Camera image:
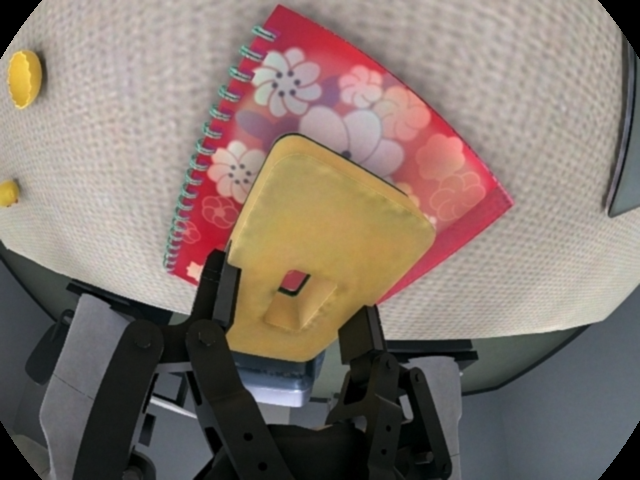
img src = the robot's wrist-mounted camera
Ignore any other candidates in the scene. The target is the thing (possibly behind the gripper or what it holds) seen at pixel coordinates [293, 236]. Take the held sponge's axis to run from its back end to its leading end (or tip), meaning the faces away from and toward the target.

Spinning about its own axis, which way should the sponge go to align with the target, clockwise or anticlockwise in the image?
It should go clockwise.

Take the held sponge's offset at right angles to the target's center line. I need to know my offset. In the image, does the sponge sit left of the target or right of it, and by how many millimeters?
Right of it, 3.6 mm

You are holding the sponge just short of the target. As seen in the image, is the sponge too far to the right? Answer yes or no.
Yes

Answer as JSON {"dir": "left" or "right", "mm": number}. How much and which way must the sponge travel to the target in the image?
{"dir": "left", "mm": 3.6}

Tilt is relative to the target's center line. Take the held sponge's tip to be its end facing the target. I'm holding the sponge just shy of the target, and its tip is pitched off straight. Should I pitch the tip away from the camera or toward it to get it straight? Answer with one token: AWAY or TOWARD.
TOWARD

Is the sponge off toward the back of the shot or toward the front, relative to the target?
Toward the front

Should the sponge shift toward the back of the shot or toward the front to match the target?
Toward the back

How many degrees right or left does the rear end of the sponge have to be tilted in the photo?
11° left.

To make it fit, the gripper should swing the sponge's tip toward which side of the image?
Right

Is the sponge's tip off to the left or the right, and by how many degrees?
The left, 11°
